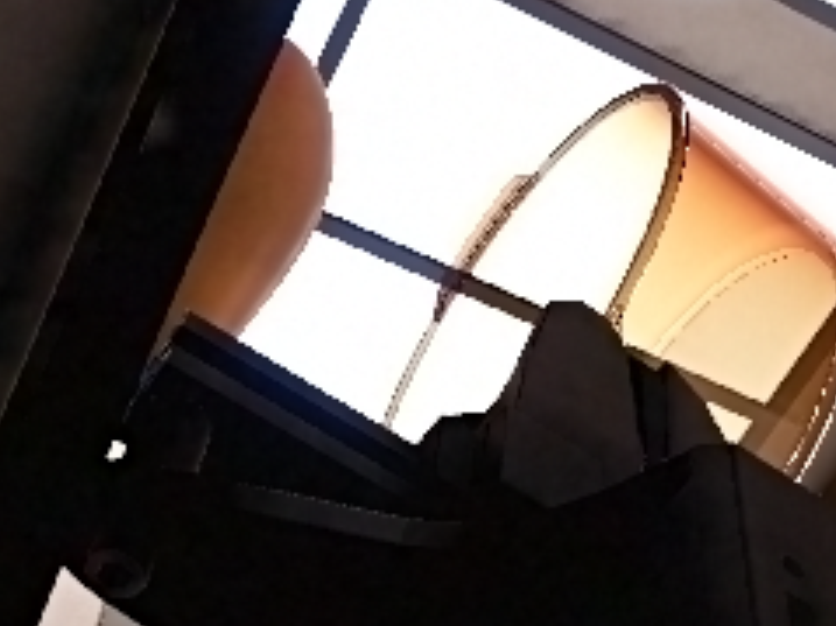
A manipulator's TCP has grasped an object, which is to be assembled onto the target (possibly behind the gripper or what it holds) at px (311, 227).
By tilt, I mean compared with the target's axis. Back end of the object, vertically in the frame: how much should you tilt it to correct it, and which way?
8.5°, up
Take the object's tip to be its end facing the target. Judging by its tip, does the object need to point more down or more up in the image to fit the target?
down
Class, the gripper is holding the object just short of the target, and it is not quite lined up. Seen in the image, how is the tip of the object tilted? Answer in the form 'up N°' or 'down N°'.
up 8.5°
